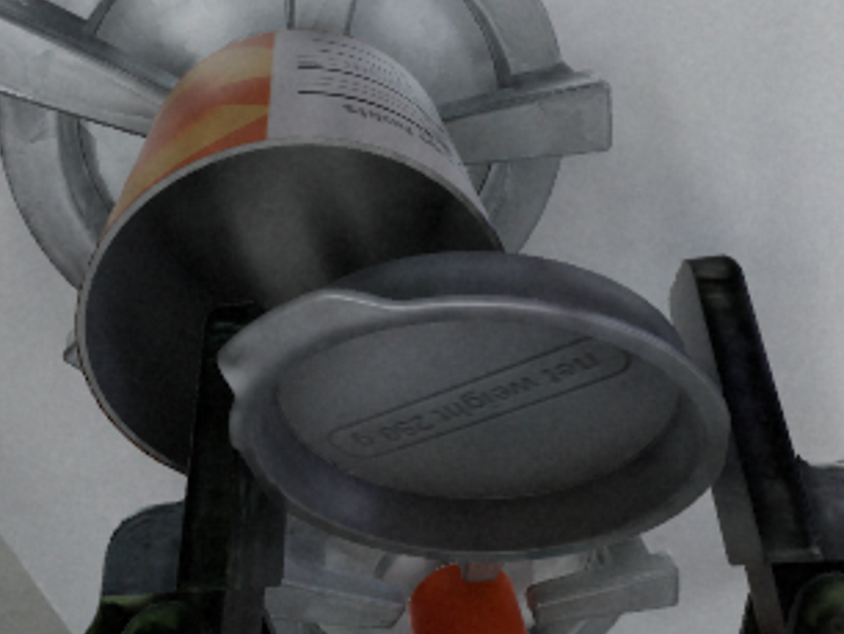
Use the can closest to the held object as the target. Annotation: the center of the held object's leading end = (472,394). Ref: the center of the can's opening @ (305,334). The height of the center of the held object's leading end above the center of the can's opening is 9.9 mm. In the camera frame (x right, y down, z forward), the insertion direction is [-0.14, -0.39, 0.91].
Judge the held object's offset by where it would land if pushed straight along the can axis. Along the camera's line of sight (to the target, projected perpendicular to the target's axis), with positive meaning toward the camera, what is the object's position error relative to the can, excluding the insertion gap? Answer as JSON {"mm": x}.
{"mm": -8.6}
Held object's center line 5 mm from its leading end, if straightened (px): (481,420)
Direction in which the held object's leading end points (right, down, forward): [0.05, -0.62, 0.78]

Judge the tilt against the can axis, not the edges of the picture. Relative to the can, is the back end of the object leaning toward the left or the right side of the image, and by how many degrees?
Toward the left side, 12 degrees

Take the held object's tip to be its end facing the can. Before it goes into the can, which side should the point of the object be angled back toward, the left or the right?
It should be angled back toward the left.
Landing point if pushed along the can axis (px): (458,349)
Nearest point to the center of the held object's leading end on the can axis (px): (306,380)

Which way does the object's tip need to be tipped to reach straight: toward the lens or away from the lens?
Away from the lens, by 14°.
